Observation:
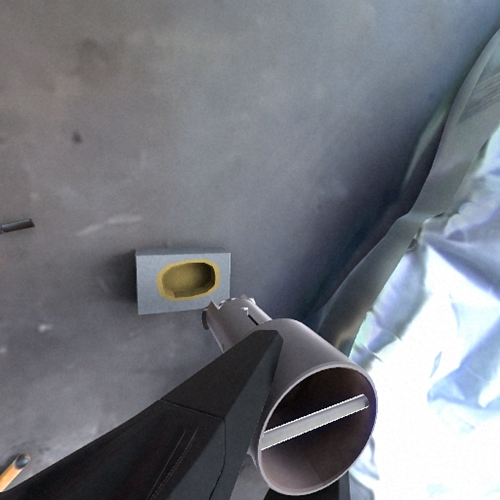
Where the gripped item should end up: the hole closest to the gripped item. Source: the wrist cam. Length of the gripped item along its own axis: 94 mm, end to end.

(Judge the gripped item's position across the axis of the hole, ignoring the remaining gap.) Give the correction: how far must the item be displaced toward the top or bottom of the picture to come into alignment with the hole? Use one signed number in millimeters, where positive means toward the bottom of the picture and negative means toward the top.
-13.8 mm
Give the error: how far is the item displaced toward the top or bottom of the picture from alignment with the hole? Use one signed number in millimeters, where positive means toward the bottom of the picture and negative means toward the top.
+13.8 mm
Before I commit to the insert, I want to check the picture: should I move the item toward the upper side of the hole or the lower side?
Move it toward the upper side in the picture.
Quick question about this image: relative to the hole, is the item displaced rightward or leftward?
It's displaced rightward.
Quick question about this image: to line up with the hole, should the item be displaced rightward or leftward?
It should be displaced leftward.
